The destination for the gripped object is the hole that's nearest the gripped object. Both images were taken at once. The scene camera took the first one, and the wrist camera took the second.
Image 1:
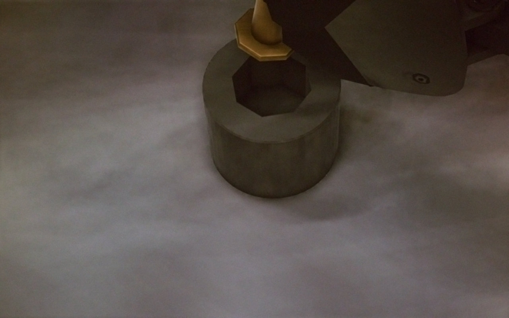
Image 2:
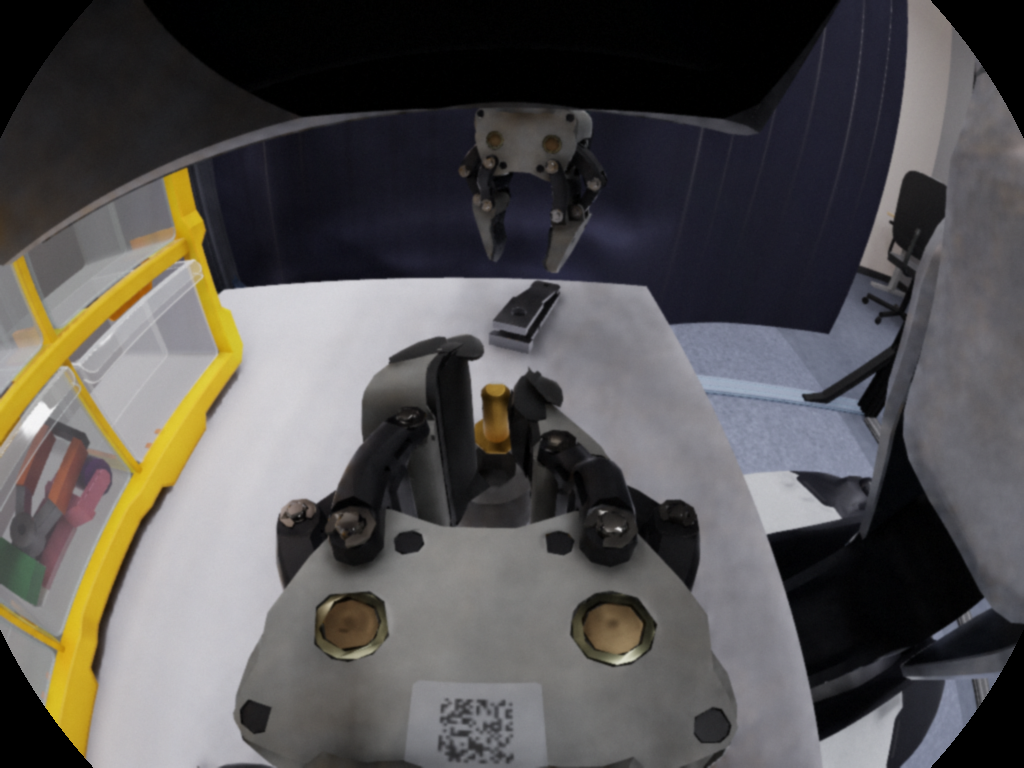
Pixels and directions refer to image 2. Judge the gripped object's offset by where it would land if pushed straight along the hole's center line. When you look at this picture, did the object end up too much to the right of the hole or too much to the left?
right
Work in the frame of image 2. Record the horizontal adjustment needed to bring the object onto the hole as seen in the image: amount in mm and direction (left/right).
2.6 mm left
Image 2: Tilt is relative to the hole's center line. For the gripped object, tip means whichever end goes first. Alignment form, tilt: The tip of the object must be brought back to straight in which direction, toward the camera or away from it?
The tip must be brought back 10° toward the camera.
